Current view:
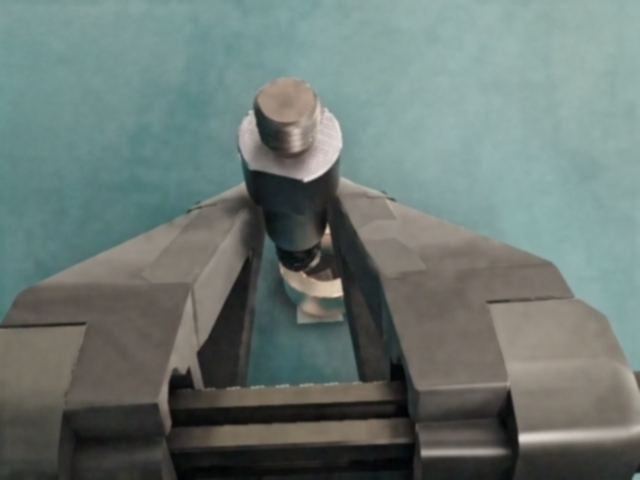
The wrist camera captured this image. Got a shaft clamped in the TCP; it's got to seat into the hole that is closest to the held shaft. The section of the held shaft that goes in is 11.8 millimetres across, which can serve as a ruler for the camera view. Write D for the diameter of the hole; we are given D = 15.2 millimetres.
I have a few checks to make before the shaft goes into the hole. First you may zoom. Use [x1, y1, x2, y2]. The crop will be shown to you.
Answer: [220, 120, 420, 320]
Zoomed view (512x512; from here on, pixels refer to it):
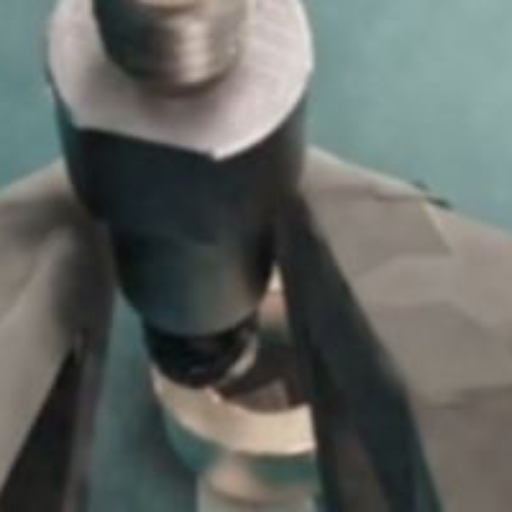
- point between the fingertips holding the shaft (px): [192, 191]
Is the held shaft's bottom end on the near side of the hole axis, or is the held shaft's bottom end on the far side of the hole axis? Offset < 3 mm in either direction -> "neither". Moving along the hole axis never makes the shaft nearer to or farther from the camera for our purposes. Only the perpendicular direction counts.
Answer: neither
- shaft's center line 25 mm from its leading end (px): [193, 233]
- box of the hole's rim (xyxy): [198, 291, 343, 412]
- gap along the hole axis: 3.3 mm
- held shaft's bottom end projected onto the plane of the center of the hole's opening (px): [206, 361]
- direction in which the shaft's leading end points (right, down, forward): [0.00, 0.42, 0.91]
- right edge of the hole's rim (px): [343, 339]
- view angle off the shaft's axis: 23.7°
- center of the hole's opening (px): [270, 350]
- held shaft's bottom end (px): [203, 344]
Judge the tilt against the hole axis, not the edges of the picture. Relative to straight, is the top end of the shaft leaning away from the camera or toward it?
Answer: It leans 10.7 degrees toward the camera.
